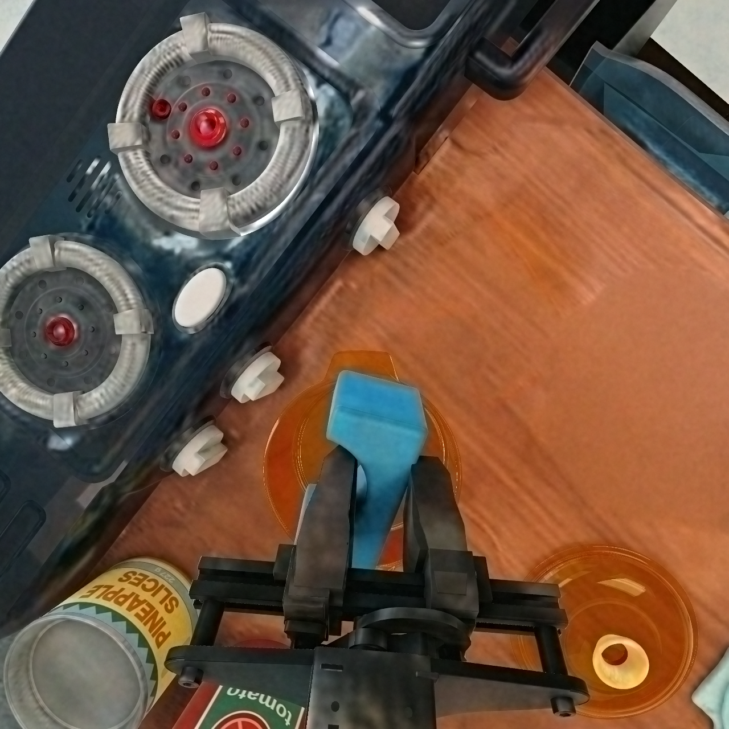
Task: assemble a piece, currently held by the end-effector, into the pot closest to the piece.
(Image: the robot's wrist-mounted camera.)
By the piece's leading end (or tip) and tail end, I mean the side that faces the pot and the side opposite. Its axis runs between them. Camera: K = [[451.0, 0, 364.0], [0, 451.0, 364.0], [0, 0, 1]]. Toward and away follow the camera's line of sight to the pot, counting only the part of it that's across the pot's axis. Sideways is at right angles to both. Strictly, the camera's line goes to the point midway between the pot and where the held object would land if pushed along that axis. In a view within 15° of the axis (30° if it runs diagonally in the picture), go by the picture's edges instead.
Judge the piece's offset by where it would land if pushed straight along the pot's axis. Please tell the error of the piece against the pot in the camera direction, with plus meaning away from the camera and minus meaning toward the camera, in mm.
-14.4 mm
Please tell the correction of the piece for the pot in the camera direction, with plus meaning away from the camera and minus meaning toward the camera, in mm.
+14.4 mm
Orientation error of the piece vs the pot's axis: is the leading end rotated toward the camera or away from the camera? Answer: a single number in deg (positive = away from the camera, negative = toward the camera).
-15.6
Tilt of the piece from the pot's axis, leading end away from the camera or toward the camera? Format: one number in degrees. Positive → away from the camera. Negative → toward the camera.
-15.6
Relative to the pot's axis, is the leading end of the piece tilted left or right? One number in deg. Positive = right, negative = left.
-14.3
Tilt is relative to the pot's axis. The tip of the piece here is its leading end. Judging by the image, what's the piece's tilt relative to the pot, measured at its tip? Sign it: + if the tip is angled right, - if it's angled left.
-14.3°
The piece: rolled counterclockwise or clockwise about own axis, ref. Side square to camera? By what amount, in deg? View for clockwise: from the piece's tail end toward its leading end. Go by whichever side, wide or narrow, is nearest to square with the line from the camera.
clockwise, 13.0°
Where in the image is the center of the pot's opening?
[359, 473]
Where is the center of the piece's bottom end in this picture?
[358, 448]
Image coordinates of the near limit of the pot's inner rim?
[404, 389]
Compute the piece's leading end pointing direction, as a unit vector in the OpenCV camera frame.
[0.01, -0.38, 0.92]
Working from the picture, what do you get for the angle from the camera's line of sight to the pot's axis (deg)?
17.7°
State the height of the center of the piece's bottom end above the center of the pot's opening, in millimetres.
18.0 mm
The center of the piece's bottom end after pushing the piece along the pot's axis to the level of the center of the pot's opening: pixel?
[363, 439]
